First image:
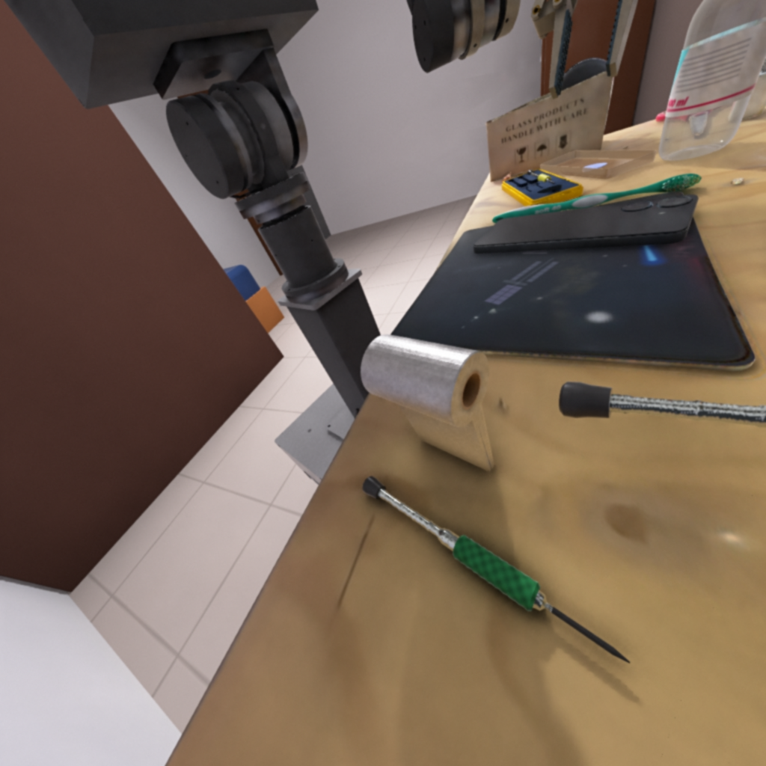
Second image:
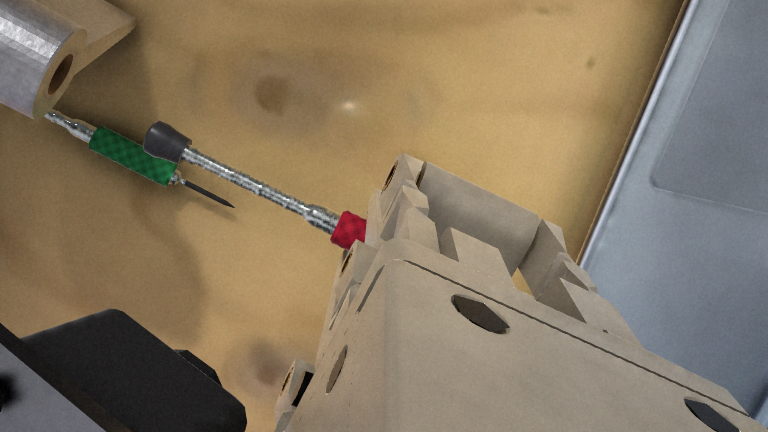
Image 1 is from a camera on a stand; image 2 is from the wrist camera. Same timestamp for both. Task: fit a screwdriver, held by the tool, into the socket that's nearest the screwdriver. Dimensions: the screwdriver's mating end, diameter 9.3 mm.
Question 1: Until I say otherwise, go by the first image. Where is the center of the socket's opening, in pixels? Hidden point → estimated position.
(471, 390)
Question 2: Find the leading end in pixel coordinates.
(562, 398)
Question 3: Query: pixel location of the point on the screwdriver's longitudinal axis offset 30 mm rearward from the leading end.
(745, 414)
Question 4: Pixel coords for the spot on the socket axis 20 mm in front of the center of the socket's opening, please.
(533, 407)
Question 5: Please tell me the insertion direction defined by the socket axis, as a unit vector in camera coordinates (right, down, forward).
[-0.72, -0.25, 0.64]
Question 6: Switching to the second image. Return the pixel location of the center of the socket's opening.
(60, 74)
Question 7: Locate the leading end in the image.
(150, 135)
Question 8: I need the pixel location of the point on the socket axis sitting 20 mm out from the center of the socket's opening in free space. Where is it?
(132, 112)
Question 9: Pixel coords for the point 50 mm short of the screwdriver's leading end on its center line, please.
(323, 218)
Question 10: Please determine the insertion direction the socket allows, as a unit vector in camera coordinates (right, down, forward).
[-0.85, -0.46, -0.25]
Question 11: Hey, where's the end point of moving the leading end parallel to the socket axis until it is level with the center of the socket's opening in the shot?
(48, 81)
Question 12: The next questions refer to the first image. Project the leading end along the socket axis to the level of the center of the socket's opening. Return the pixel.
(467, 375)
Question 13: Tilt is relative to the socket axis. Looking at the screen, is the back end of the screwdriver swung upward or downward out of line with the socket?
upward
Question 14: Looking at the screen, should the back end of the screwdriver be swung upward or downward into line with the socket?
downward
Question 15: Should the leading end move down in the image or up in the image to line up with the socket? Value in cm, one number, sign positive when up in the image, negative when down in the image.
-0.46
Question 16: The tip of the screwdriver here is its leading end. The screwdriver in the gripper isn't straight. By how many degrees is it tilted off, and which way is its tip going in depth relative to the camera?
4°, tip away from the camera
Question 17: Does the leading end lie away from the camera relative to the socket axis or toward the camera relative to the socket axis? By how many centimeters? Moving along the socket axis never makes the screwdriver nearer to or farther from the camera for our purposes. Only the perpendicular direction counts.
Toward, 0.63 cm
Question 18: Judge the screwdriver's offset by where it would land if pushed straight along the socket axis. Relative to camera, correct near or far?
Far
